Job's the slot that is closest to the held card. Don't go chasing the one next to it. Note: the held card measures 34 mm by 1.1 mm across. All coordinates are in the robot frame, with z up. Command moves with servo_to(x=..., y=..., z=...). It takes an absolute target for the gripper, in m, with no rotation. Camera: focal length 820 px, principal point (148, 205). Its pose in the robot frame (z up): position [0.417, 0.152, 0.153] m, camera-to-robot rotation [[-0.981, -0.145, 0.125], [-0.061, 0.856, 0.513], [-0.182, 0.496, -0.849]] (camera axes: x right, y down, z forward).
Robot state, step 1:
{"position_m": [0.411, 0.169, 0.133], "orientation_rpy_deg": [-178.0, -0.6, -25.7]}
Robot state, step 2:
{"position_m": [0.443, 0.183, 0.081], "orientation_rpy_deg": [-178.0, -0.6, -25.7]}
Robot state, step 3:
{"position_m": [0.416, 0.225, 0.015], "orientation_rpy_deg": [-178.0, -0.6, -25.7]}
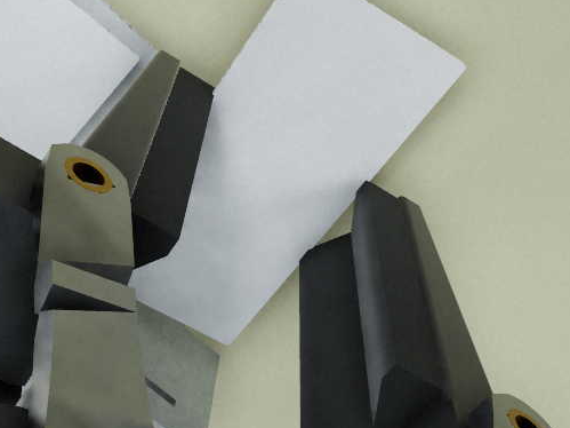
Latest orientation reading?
[-178.0, -0.6, -25.7]
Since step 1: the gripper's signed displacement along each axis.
[0.005, 0.056, -0.118]
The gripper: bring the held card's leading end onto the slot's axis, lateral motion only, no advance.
servo_to(x=0.417, y=0.224, z=0.022)
